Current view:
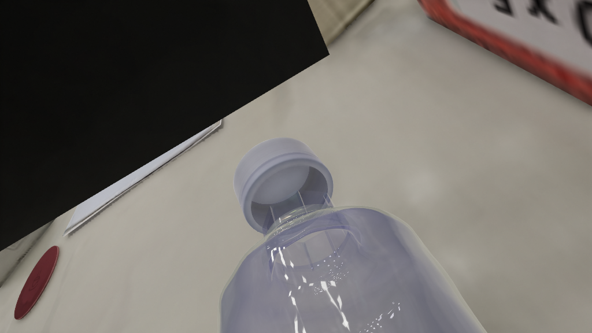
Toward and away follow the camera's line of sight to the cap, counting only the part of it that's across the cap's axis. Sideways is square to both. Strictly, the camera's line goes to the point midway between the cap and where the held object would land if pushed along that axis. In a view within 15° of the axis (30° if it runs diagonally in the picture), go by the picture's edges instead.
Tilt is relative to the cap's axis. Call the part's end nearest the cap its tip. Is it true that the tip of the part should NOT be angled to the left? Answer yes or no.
no

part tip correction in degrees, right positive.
-9

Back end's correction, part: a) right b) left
a

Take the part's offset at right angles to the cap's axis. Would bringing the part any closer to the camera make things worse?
No
